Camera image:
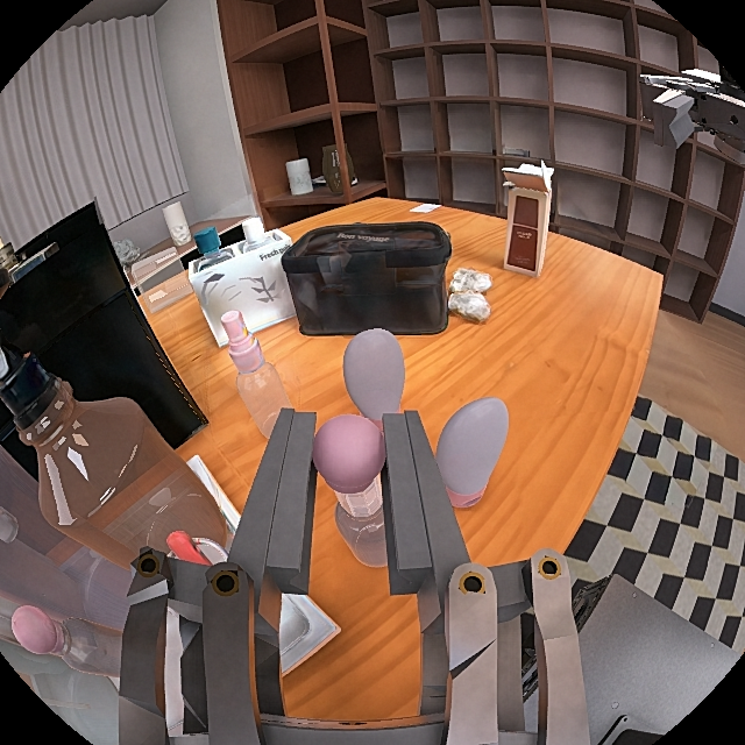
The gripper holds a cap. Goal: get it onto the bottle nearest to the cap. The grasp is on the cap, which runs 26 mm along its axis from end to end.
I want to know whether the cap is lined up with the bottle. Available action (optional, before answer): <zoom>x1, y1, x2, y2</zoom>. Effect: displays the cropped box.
<zoom>290, 400, 410, 520</zoom>
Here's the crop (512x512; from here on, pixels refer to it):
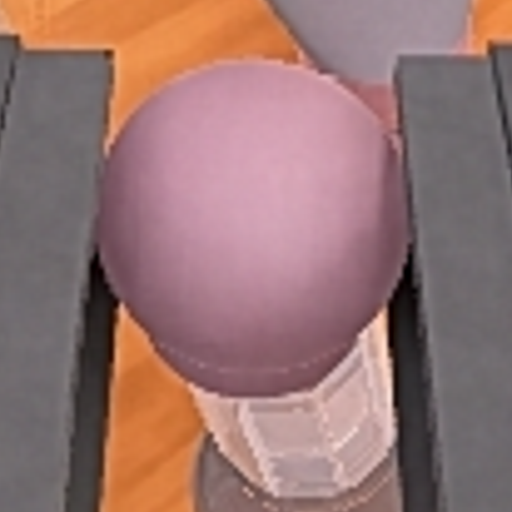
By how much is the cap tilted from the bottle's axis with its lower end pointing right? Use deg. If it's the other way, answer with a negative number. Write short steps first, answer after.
Lower end at (251,306)
20 mm back along its center line: (253,161)
If it were straight, that would be at (207,175)
The difference has a component of 48.2 px right
At about 13.15 px/mm, that's 48.2 / 13.15 = 3.7 mm
Its upper end leans asin(3.7 / 20) = 11° that way, so its lower end points left
Final answer: -11
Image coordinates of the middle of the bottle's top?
(275,319)
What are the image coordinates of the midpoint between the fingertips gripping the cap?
(253,160)
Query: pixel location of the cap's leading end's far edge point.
(224,221)
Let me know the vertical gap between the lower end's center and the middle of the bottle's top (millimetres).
2.7
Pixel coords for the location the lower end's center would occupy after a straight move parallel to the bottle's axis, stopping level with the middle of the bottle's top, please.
(256,320)
